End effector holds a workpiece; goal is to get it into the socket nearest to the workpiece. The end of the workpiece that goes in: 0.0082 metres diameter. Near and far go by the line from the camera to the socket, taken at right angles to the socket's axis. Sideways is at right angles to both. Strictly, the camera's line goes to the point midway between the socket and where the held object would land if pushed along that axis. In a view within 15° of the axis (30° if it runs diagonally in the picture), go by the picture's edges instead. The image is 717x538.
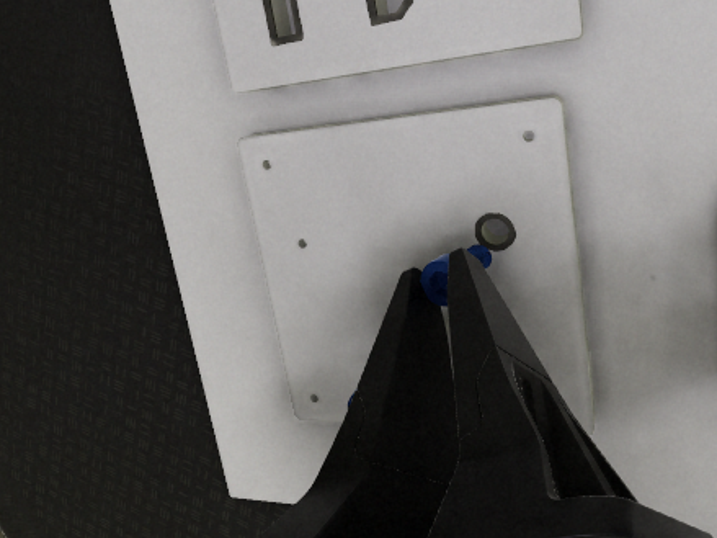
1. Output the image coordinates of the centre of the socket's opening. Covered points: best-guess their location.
(494, 232)
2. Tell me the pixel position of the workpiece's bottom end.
(479, 256)
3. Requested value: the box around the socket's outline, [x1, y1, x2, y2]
[480, 218, 508, 245]
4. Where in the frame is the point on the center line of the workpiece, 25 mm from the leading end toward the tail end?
(445, 280)
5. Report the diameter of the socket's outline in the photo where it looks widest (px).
28 px
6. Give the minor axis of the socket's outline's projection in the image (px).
26 px
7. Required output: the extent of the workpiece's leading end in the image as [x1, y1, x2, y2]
[467, 243, 492, 269]
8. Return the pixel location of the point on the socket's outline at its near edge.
(500, 220)
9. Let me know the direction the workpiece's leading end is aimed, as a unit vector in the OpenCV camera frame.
[0.46, -0.13, 0.88]
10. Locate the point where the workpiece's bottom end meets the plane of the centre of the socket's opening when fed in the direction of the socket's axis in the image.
(480, 254)
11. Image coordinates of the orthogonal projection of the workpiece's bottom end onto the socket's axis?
(493, 234)
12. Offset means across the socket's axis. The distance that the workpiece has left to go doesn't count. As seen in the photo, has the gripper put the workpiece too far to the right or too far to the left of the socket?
It has put it too far to the left.
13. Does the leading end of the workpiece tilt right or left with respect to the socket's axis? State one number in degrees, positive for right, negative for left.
12
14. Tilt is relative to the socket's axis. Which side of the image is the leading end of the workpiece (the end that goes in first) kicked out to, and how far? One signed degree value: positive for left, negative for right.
-12°
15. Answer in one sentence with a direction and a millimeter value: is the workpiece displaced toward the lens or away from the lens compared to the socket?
It is displaced 9 mm away from the lens.
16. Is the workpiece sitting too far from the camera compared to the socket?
Yes
